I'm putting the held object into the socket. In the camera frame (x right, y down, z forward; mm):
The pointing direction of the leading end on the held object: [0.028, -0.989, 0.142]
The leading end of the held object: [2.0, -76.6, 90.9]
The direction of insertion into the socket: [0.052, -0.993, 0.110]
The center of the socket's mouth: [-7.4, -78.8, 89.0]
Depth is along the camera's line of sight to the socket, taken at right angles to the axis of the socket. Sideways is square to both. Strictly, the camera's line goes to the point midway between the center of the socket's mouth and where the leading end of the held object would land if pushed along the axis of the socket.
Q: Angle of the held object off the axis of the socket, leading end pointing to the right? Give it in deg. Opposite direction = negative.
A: -1

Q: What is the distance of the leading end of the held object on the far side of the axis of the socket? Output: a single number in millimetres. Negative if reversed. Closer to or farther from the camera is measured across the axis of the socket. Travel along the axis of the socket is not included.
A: 1.3

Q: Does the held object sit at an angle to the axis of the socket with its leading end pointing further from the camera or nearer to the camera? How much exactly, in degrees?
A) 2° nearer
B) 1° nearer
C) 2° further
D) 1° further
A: C

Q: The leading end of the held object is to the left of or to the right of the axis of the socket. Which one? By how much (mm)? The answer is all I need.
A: 9.7 mm right
